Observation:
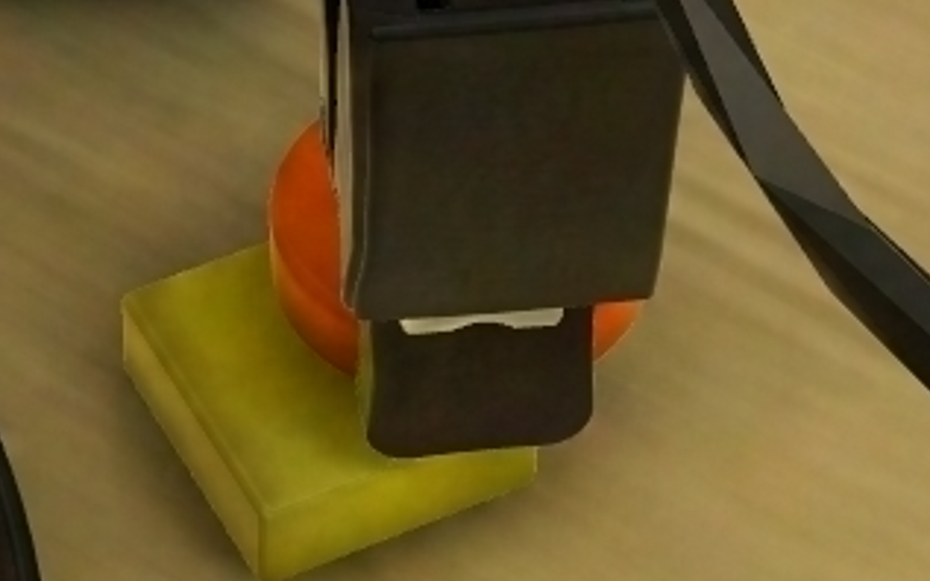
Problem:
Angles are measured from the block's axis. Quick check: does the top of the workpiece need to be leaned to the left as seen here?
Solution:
No.
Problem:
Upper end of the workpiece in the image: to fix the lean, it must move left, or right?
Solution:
right
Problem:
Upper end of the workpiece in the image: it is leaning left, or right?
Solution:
left
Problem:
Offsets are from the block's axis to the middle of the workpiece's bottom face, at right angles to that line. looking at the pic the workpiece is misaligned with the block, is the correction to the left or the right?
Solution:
to the left
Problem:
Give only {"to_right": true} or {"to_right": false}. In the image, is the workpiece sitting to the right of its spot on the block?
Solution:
{"to_right": true}
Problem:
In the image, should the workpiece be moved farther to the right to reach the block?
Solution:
No
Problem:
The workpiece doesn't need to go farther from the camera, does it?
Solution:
No, it doesn't.
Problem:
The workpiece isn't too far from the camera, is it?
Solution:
Yes, it is.
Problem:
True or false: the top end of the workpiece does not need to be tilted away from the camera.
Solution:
True
